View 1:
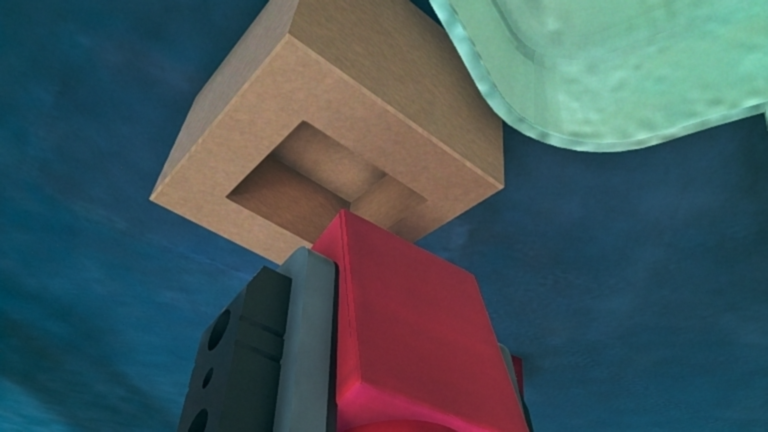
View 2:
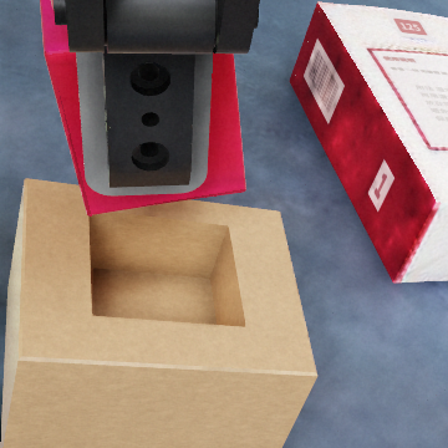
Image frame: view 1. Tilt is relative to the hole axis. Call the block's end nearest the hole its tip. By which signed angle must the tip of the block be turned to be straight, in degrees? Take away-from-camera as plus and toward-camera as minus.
-17°
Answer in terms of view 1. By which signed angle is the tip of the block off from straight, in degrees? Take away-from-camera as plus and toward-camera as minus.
+17°
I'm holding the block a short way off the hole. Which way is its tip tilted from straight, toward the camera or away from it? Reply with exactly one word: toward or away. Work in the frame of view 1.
away
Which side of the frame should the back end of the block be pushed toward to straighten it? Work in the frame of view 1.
Left
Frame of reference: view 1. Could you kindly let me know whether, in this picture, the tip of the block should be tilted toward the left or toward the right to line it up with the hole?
The tip should be tilted toward the right.
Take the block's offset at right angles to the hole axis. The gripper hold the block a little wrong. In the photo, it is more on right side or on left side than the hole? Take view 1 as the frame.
Right side
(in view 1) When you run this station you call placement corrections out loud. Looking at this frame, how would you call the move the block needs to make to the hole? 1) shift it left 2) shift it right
1
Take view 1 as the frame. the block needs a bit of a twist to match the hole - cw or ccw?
cw
